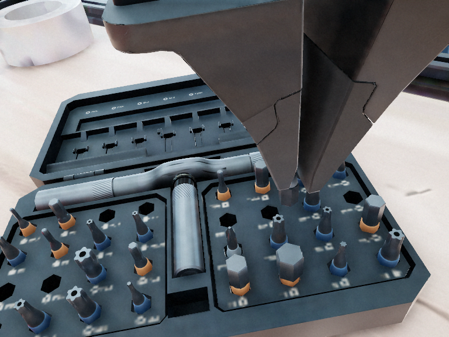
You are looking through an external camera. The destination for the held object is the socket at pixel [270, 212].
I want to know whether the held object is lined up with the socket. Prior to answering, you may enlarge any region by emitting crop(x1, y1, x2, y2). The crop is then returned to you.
crop(230, 180, 330, 280)
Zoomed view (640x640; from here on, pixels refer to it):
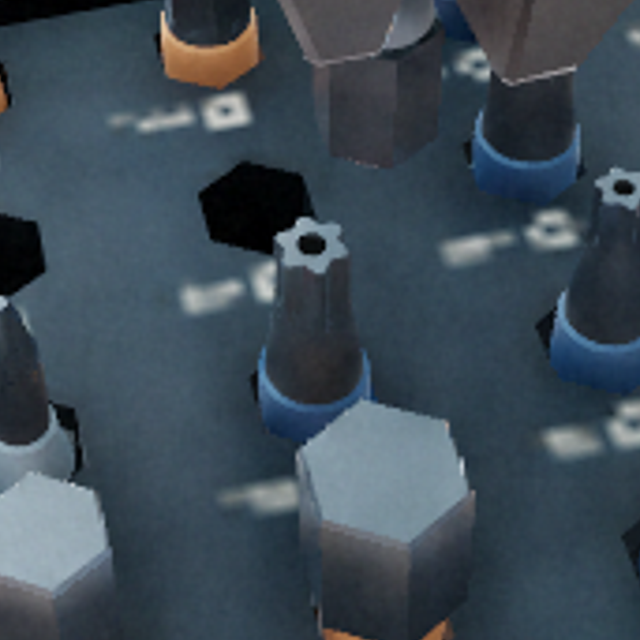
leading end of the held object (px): (374, 130)
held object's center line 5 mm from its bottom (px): (376, 70)
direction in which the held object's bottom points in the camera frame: [0.10, 0.74, 0.67]
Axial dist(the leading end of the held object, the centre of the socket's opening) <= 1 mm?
no
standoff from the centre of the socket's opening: 16 mm
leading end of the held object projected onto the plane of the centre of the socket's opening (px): (372, 300)
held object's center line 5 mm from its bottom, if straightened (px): (375, 70)
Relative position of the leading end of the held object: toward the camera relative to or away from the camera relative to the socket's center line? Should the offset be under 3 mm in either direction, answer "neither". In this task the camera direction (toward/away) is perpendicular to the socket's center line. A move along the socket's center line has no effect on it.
toward
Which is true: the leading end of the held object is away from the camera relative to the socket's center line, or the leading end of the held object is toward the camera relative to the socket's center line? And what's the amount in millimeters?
toward, 8 mm
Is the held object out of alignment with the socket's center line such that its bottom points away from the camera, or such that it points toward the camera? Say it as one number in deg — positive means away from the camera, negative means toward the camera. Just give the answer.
0
